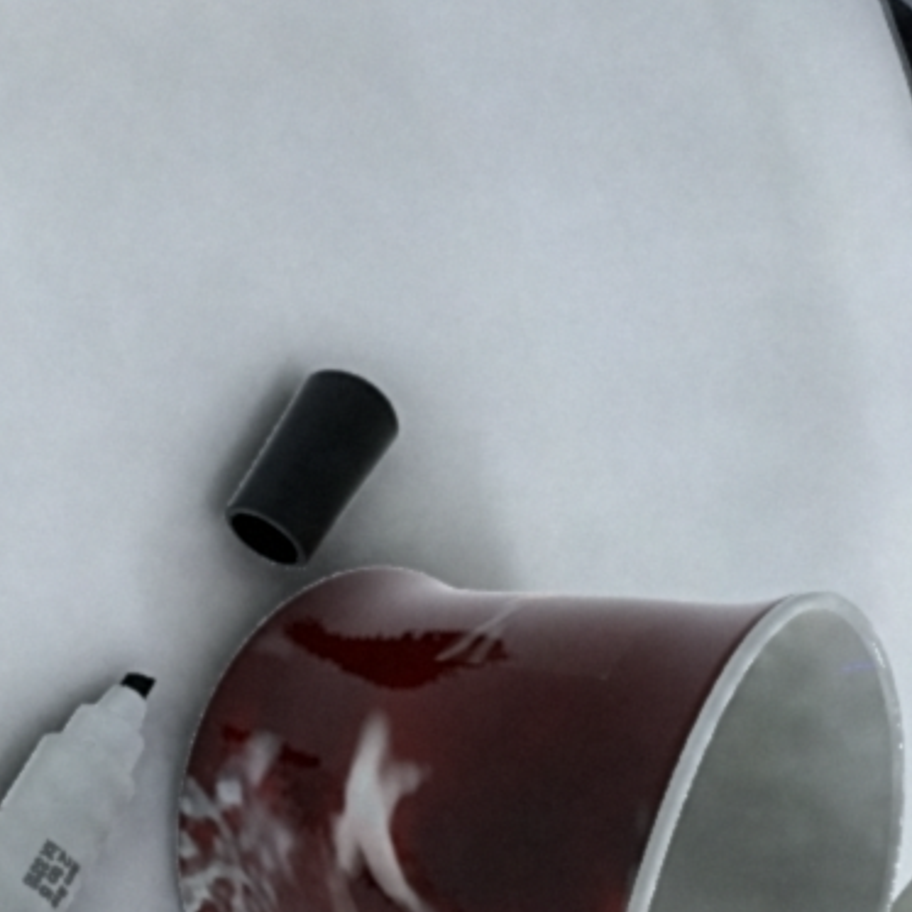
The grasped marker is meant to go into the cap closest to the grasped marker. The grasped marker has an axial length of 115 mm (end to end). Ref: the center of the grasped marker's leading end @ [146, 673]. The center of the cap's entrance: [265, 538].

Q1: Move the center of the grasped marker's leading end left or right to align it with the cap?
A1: Right

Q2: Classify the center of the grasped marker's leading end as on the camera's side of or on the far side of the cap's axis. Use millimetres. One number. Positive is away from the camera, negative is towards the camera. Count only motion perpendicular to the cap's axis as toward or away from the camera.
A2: 4.4

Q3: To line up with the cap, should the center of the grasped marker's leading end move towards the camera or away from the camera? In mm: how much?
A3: 4.4 mm towards

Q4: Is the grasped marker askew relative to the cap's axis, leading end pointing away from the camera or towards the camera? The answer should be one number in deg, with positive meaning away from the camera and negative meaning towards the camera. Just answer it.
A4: 15

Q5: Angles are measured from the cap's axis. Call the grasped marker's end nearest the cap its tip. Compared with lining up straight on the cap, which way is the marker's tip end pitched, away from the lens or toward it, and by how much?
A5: Away from the lens, 15°
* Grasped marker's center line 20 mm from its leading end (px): [88, 770]
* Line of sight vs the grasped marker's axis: 61 degrees
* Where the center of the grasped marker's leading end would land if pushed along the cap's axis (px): [242, 534]
